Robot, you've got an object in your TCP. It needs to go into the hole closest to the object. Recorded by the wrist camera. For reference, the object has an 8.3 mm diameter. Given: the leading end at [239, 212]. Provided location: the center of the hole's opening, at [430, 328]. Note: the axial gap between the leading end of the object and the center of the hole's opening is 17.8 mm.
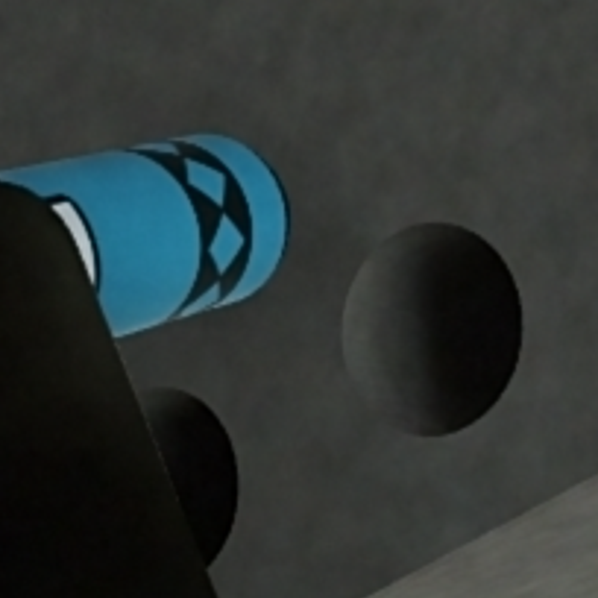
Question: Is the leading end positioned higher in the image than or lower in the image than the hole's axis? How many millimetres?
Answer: 4.1 mm higher

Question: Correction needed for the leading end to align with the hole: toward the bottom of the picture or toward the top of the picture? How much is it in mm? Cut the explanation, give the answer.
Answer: 4.1 mm down

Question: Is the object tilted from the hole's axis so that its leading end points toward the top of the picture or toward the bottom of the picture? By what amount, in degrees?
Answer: 12 degrees up

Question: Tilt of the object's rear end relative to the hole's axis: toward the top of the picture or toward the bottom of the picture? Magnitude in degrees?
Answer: 12 degrees down

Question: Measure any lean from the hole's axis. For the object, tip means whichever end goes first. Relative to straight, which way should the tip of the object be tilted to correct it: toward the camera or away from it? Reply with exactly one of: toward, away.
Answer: toward

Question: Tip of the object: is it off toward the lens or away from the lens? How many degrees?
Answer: Away from the lens, 11°

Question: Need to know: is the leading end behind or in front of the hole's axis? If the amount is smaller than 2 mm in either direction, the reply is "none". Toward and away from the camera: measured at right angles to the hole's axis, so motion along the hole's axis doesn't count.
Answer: none
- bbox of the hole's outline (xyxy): [342, 222, 523, 437]
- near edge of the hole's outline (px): [521, 347]
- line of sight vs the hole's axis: 33 degrees
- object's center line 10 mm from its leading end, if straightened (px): [111, 185]
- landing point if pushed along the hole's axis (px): [434, 253]
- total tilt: 16 degrees
